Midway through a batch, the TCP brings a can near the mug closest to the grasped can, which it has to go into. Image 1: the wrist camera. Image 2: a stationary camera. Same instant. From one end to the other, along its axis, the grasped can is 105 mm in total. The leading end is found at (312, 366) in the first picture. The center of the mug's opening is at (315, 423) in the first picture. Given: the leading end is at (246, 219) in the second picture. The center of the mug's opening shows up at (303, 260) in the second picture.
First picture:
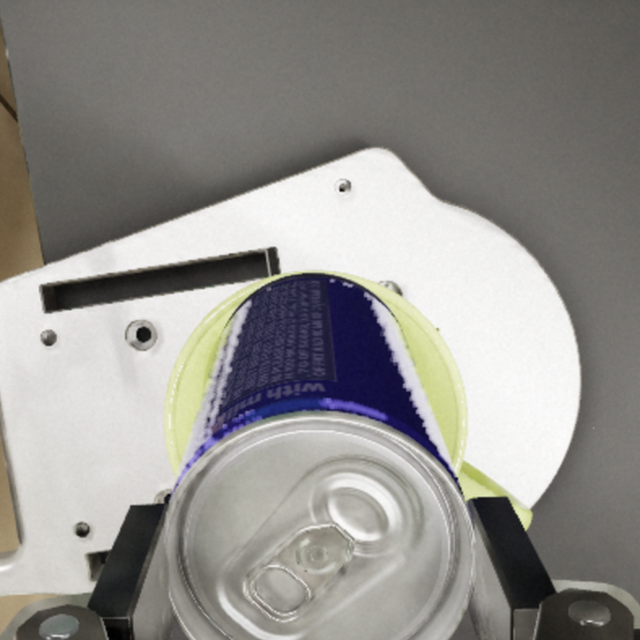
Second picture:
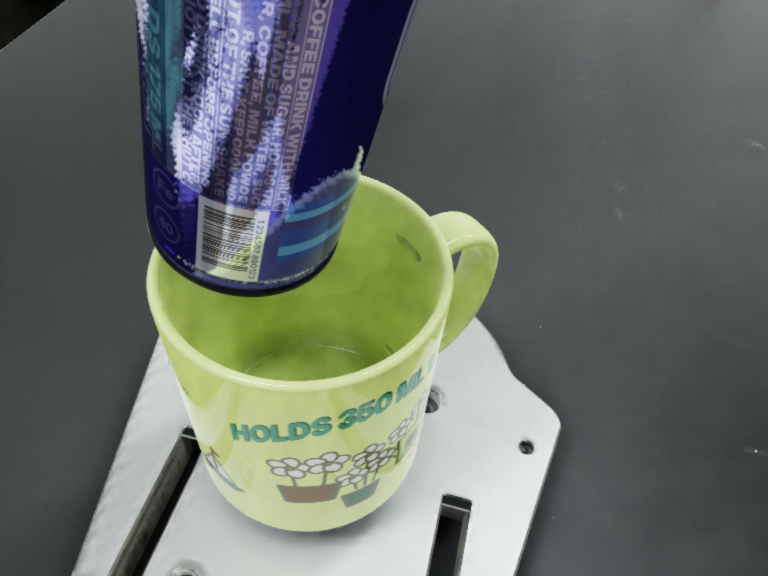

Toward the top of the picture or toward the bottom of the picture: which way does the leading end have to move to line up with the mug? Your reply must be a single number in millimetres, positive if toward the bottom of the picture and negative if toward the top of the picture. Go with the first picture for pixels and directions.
+16.9
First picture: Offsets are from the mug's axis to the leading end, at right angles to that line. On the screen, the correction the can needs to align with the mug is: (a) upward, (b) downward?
(b) downward
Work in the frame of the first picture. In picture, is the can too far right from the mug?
No
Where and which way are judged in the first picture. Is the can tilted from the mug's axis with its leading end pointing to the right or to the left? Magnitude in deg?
0.9° right
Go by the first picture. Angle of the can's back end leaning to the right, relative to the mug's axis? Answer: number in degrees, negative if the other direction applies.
-0.9
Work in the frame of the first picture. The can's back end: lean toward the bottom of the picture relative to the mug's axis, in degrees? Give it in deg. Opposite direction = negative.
+13.2
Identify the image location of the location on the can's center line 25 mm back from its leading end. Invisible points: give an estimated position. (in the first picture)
(313, 398)
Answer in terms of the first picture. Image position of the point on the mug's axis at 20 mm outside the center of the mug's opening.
(317, 434)
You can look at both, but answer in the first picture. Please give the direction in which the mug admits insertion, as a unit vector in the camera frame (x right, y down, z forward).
[0.03, -0.07, 1.00]
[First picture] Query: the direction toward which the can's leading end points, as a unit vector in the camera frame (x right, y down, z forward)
[0.04, -0.29, 0.96]
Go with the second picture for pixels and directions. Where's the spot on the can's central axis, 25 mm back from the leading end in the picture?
(255, 154)
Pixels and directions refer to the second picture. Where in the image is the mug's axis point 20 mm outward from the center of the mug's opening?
(301, 207)
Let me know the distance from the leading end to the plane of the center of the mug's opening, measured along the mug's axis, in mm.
9.6
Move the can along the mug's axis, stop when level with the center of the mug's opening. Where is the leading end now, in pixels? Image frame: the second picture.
(249, 244)
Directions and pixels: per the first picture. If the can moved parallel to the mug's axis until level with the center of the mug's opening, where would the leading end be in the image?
(311, 363)
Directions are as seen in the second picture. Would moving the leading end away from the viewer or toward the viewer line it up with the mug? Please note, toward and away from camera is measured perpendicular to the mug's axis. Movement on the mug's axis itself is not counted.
toward
